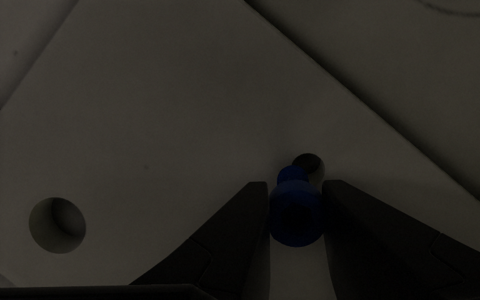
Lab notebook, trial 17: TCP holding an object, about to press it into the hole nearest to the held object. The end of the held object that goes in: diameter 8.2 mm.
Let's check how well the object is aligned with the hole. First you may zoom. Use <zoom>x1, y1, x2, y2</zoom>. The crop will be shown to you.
<zoom>240, 120, 340, 220</zoom>
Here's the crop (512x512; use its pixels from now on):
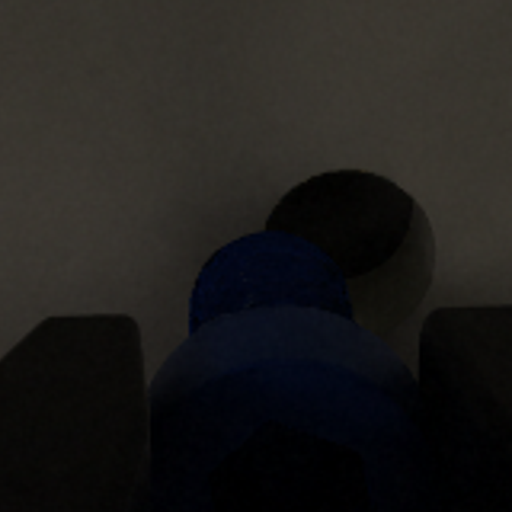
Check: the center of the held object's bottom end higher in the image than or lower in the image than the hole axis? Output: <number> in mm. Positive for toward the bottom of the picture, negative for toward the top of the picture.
+2.2
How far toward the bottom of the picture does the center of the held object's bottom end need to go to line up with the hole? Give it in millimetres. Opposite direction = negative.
-2.2
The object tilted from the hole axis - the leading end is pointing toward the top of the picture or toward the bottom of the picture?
up
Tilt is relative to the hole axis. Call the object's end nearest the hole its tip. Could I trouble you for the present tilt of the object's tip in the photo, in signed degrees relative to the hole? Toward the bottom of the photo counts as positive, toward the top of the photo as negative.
-4°
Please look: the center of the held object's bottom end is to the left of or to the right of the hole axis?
left
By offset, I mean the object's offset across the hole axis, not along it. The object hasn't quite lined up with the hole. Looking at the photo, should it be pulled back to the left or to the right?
It should be pulled back to the right.
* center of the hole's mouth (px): (347, 255)
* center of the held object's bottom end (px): (269, 303)
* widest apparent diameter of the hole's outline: 173 px
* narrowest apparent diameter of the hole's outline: 166 px
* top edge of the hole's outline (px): (349, 170)
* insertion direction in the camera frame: [0.09, -0.17, 0.98]
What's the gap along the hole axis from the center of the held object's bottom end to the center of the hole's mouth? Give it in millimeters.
Unclear from nearly end-on: roughly 0 to 12 mm. A side view would help.
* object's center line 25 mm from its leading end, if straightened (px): (282, 441)
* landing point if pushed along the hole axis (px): (268, 294)
